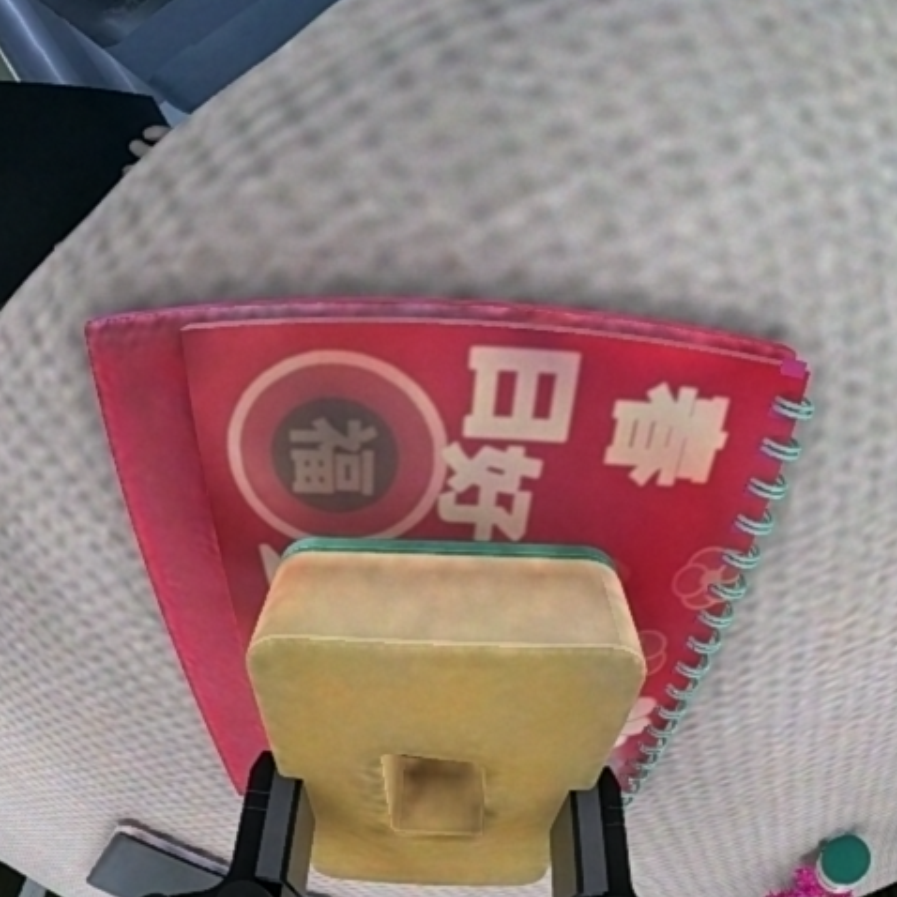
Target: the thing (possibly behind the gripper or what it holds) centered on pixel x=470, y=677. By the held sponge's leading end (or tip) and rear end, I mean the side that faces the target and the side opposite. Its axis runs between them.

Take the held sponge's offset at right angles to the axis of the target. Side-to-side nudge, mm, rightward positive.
8.9 mm

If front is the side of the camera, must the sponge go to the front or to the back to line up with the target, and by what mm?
To the back, 11.4 mm.

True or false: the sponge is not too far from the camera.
True

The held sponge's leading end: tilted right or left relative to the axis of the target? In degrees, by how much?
Left, 1.1°

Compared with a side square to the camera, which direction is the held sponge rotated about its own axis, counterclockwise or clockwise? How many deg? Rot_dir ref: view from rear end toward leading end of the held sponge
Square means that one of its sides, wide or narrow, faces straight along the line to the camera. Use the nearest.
Clockwise, 1.0°
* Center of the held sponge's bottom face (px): (437, 713)
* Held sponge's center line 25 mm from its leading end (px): (433, 797)
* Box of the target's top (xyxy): [164, 323, 814, 827]
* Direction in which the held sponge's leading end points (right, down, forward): [0.04, -0.62, 0.78]
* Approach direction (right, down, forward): [0.06, -0.61, 0.79]
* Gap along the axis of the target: 22.5 mm
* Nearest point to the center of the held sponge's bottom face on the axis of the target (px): (469, 738)
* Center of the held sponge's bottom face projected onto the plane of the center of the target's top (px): (440, 650)
